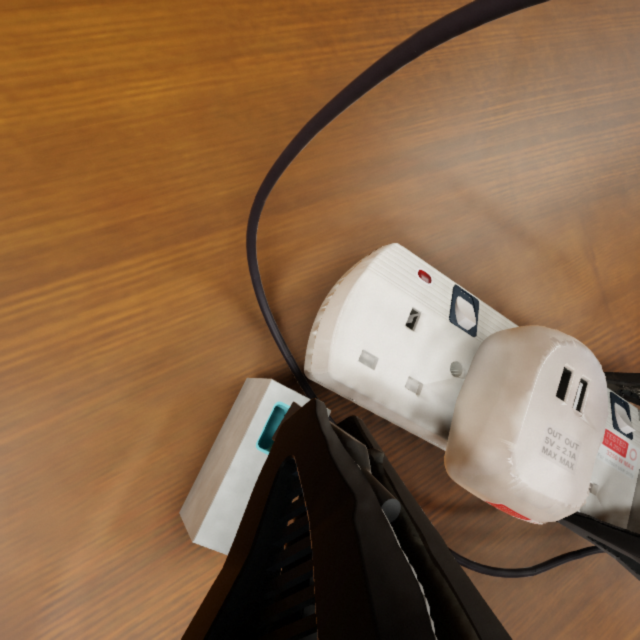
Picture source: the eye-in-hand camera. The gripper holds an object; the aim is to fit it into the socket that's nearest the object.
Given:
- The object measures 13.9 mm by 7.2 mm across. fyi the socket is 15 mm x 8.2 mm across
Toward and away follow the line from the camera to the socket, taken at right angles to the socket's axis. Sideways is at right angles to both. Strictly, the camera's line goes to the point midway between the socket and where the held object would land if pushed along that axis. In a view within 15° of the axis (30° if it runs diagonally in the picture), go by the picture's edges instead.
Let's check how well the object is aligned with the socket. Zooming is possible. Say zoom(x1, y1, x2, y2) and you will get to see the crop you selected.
zoom(220, 350, 340, 470)
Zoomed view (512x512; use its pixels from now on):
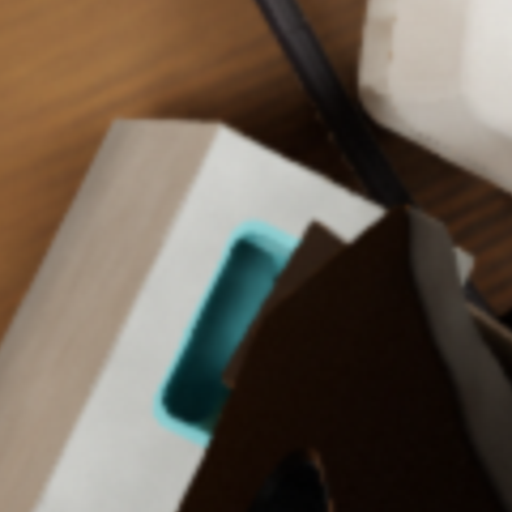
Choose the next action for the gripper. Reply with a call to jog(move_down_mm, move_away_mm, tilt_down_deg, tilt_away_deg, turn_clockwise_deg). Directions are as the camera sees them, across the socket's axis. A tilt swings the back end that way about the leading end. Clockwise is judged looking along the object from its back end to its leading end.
jog(2.8, 4.0, -11, -6, -2)
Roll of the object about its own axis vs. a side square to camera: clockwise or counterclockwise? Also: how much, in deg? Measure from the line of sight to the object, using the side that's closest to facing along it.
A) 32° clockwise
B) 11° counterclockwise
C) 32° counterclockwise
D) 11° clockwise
B
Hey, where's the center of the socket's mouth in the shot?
(245, 338)
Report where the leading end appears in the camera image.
(292, 311)
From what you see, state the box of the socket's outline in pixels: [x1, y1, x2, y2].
[154, 224, 332, 453]
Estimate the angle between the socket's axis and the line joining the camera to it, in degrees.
20°
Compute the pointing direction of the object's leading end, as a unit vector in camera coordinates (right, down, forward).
[-0.43, -0.11, 0.90]
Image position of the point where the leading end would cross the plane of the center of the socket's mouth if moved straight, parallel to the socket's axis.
(209, 286)
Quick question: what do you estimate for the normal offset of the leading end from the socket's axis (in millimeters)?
4.9 mm
